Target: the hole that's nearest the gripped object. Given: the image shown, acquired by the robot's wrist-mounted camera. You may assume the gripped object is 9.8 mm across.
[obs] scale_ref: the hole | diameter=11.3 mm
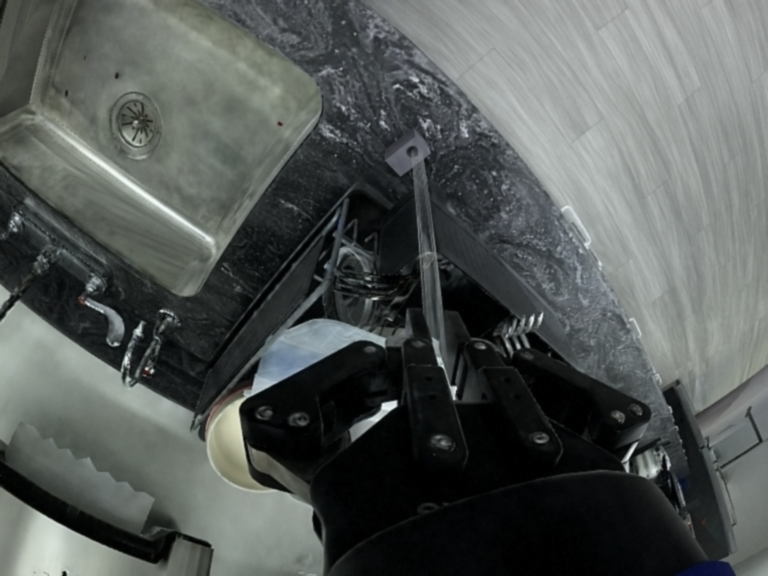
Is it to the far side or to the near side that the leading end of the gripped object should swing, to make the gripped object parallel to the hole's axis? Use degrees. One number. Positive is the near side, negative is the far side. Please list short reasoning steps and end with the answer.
Leading end at (416, 152)
50 mm back along its center line: (420, 179)
If it were straight, that would be at (420, 173)
The difference has a component of 6.6 px to the far side
At about 1.16 px/mm, that's 6.6 / 1.16 = 5.7 mm
Its tail end leans asin(5.7 / 50) = 7° that way, so its leading end points to the near side
Final answer: -7

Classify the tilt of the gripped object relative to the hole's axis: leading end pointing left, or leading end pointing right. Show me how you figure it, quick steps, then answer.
Leading end at (416, 152)
50 mm back along its center line: (420, 179)
If it were straight, that would be at (420, 173)
The difference has a component of 1.8 px left
At about 1.28 px/mm, that's 1.8 / 1.28 = 1.4 mm
Its tail end leans asin(1.4 / 50) = 2° that way, so its leading end points right
Final answer: right

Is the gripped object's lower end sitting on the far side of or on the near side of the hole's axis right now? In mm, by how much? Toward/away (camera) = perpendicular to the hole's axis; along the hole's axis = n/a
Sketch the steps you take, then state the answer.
Leading end at (416, 152), hole at (412, 151)
Gap along the axis ≈ 2.5 mm
Pushed straight in, it lands at (416, 151)
Its miss has a component of 0.1 px to the near side
Scale that way ≈ 1.02 px/mm
Offset = 0.1 / 1.02 = 0.1 mm
Final answer: 0.1 mm to the near side

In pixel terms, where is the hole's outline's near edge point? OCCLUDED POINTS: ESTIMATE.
(411, 146)

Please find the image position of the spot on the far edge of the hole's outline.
(413, 157)

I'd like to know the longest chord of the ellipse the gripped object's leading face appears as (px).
11

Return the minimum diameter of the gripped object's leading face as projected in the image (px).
10

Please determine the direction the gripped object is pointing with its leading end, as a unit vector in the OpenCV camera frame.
[0.03, -0.75, 0.66]
